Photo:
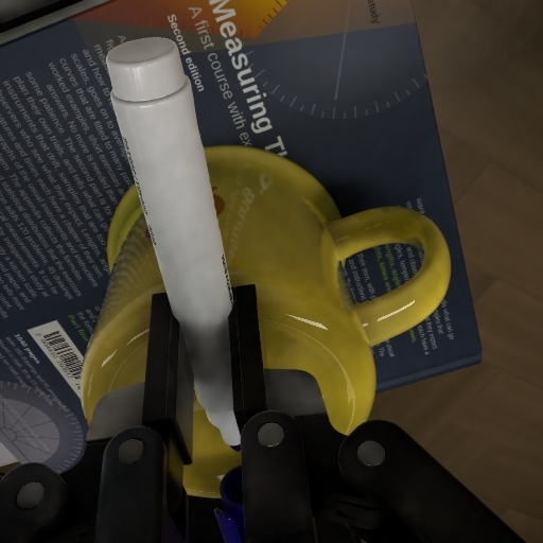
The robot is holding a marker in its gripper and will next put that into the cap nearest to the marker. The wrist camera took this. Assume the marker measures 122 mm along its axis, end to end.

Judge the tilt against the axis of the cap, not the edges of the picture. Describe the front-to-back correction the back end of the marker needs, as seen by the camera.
Leaning away from the camera
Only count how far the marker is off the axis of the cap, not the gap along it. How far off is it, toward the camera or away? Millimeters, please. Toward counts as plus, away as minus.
-7.0 mm
